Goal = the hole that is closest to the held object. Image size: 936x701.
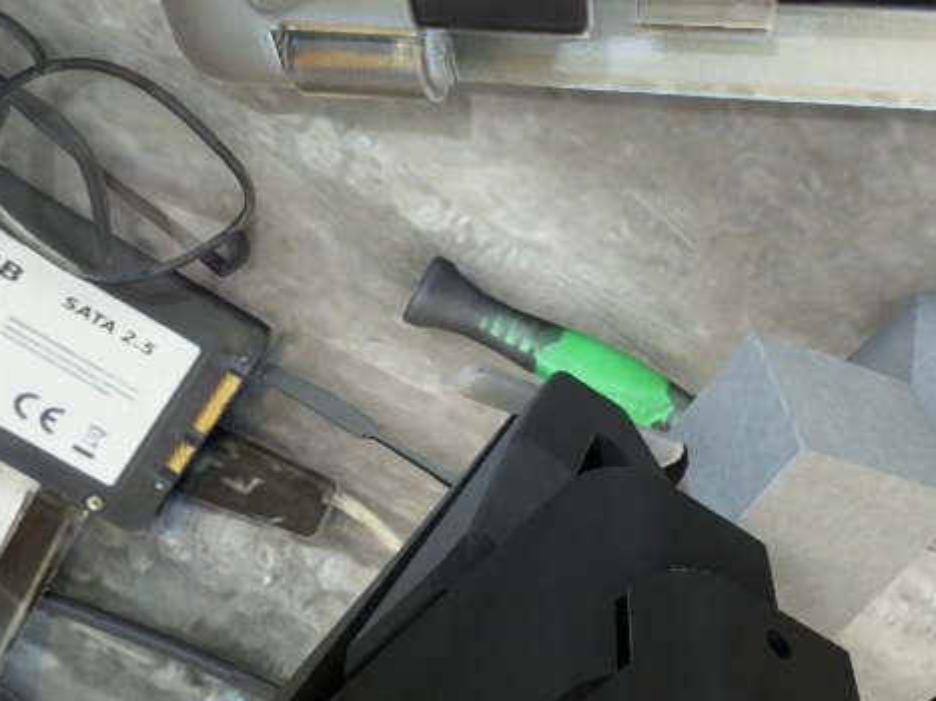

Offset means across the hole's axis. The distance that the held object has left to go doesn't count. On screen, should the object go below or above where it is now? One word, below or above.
below
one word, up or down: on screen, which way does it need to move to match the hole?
down
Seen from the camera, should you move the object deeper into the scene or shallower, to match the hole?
Deeper
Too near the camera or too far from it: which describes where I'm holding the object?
Too near the camera.
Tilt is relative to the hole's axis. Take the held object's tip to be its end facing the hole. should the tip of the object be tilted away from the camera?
no
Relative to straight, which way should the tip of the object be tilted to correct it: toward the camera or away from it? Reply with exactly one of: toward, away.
toward
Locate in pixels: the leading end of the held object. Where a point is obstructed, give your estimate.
[679, 457]
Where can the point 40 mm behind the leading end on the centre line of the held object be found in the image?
[496, 391]
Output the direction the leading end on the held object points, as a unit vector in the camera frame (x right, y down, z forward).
[0.71, 0.36, 0.61]
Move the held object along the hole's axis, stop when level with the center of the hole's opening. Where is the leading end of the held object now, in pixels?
[691, 461]
